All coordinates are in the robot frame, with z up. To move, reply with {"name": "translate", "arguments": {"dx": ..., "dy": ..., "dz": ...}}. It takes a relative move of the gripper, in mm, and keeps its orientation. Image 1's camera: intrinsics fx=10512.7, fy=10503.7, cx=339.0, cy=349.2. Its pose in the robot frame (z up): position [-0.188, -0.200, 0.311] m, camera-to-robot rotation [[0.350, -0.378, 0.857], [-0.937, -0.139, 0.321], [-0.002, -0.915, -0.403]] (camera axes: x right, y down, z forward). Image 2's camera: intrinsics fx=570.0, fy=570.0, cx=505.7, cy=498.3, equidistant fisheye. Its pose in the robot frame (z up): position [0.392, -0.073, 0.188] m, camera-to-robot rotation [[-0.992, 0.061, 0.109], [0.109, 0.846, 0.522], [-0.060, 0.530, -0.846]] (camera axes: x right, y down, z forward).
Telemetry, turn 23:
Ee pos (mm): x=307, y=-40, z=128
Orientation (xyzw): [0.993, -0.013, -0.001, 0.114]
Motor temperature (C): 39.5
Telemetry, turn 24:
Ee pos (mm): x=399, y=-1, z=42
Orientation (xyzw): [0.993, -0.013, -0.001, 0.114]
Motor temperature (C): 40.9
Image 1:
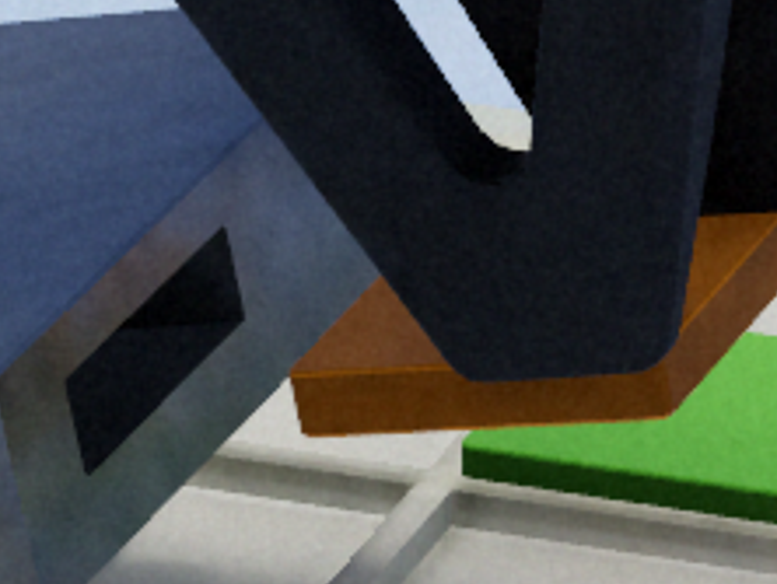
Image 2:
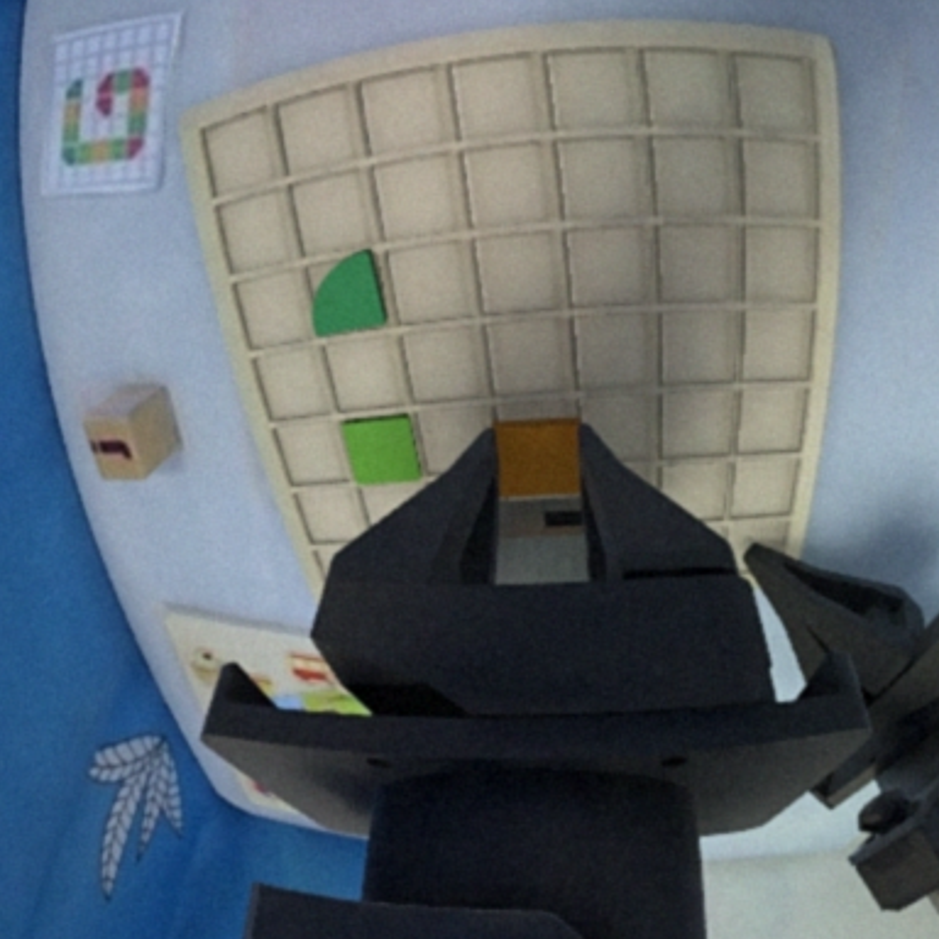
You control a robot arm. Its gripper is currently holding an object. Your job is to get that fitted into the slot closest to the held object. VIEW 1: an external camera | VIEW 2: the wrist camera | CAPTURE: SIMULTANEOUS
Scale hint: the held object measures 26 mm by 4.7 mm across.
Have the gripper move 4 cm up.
{"name": "translate", "arguments": {"dx": 0, "dy": 0, "dz": 40}}

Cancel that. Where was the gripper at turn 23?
x=307, y=-40, z=128

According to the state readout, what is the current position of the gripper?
x=399, y=-1, z=42

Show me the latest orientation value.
[0.993, -0.013, -0.001, 0.114]
